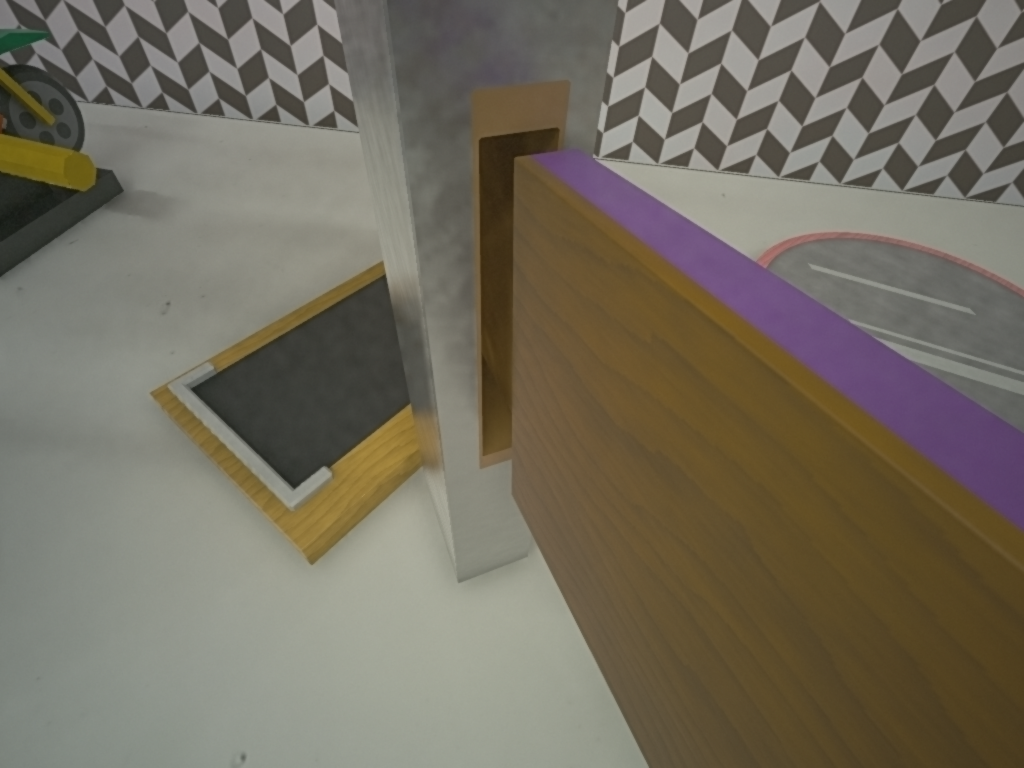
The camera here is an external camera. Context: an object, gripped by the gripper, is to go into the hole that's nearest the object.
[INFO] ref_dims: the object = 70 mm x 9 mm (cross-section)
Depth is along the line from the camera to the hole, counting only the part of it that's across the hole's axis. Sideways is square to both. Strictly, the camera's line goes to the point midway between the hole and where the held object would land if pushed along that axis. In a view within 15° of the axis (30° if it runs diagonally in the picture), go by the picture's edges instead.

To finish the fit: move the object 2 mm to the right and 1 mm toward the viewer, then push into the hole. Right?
Not yet. That move goes the wrong way. Swing the object's tail end 4° to the left and 6° away from the viewer, pivoting on its leading end. Move the object 2 mm to the left and 1 mm toward the viewer. Then guide it straight in.
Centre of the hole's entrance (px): x=510, y=339
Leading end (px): x=535, y=365
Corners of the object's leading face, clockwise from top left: x=513, y=156, x=578, y=147, x=548, y=480, x=510, y=493
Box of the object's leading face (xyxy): [510, 147, 578, 493]
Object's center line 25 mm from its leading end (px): x=612, y=474
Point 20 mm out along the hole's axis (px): x=557, y=425
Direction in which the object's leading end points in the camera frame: [-0.39, -0.63, 0.68]
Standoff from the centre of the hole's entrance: 7 mm
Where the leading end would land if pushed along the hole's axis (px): x=519, y=338
